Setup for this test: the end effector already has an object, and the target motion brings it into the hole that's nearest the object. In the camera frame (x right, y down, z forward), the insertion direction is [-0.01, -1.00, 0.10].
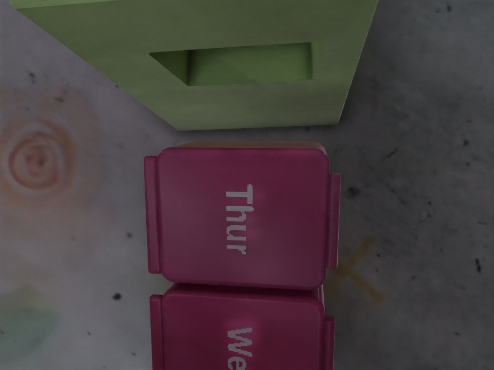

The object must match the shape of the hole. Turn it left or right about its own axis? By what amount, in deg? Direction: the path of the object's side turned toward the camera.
right, 0.7 degrees
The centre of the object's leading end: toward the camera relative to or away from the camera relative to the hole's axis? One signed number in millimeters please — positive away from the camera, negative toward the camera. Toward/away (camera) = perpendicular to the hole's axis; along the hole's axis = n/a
-11.9
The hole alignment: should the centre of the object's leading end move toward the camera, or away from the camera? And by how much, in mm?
away, 11.9 mm
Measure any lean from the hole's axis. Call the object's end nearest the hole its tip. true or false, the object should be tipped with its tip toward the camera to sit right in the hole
false
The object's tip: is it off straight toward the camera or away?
Toward, by 15.1°.
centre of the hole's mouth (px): (241, 67)
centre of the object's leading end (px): (248, 144)
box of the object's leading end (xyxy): [156, 140, 328, 148]
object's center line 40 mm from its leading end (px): (249, 319)
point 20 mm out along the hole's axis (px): (241, 147)
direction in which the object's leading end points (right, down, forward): [0.00, -0.99, -0.16]
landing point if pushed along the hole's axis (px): (247, 46)
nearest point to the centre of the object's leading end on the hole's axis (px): (241, 153)
